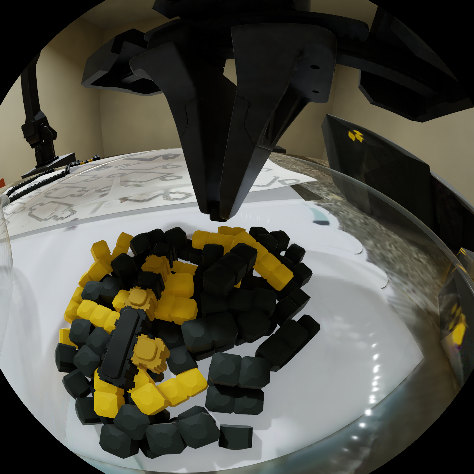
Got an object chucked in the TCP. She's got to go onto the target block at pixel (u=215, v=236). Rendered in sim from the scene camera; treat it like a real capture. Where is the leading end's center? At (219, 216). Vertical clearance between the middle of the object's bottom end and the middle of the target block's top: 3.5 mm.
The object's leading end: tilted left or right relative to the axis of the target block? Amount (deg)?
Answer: Right, 3°
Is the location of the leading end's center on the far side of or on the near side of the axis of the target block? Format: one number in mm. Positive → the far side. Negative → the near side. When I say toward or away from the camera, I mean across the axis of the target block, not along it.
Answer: 10.7
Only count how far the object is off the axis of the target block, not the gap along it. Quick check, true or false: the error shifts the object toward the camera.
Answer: False
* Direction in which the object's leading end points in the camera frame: [-0.04, 0.79, 0.61]
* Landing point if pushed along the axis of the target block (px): (219, 222)
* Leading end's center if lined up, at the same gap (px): (216, 229)
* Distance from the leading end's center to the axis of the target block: 10.8 mm
